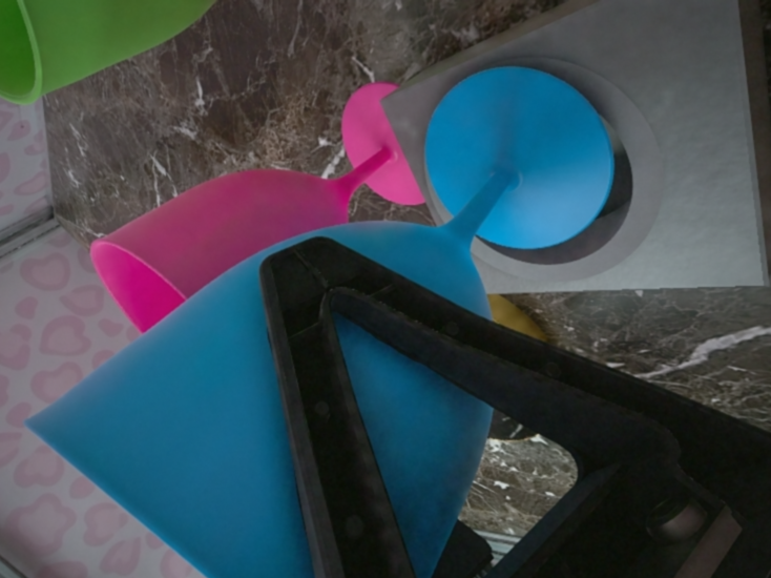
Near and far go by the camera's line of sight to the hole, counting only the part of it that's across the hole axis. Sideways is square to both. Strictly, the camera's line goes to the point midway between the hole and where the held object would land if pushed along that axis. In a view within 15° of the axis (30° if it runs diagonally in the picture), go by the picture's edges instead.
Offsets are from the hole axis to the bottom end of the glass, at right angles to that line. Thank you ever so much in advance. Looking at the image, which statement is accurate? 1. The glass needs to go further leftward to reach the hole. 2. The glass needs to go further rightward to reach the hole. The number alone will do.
2

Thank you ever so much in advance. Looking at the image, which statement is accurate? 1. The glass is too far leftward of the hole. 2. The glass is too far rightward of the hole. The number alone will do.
1

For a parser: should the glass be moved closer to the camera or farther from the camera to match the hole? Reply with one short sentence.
It should be moved farther from the camera.

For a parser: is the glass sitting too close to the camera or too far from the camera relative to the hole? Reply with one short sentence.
It is too close to the camera.

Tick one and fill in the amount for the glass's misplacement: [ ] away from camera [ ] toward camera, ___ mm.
Toward camera, 5 mm
